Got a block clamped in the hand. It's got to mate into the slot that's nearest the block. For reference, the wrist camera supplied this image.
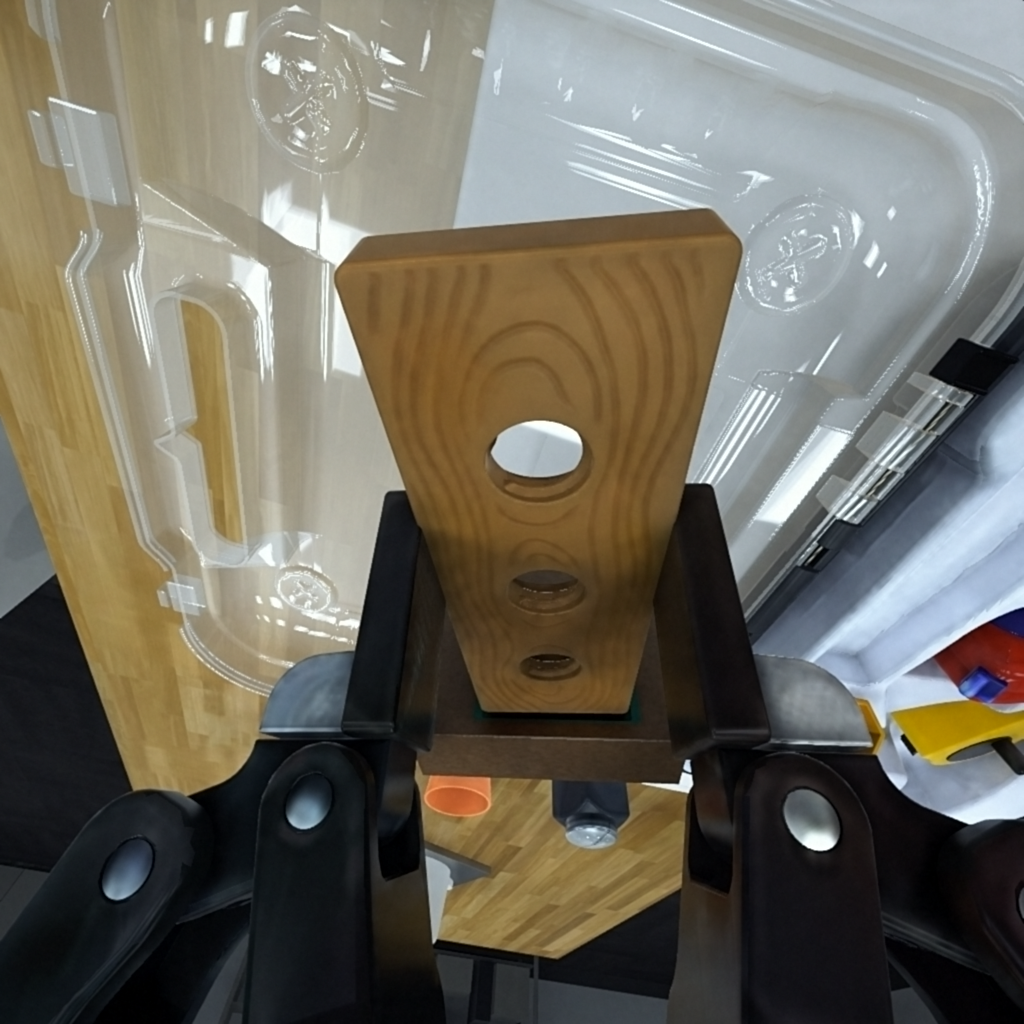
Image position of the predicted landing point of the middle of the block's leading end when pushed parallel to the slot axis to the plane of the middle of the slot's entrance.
(553, 700)
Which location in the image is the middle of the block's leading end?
(553, 696)
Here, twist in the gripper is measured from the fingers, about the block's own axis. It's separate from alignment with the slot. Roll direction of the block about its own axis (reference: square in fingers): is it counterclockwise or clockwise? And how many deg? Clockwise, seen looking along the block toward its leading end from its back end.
0°
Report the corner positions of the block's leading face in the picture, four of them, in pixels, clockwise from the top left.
(484, 679), (623, 680), (627, 714), (482, 712)
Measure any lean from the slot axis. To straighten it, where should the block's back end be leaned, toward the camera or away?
It should be leaned away from the camera.
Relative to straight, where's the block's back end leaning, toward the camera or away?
It's leaning toward the camera.
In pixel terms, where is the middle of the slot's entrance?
(555, 701)
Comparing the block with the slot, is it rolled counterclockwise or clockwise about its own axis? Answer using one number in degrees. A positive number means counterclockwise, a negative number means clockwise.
1
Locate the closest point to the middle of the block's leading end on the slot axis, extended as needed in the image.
(555, 697)
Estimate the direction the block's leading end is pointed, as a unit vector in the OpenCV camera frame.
[0.09, 0.69, 0.72]
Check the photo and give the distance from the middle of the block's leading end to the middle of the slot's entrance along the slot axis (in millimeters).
2.2 mm
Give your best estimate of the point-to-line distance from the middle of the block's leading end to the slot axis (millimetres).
0.6 mm
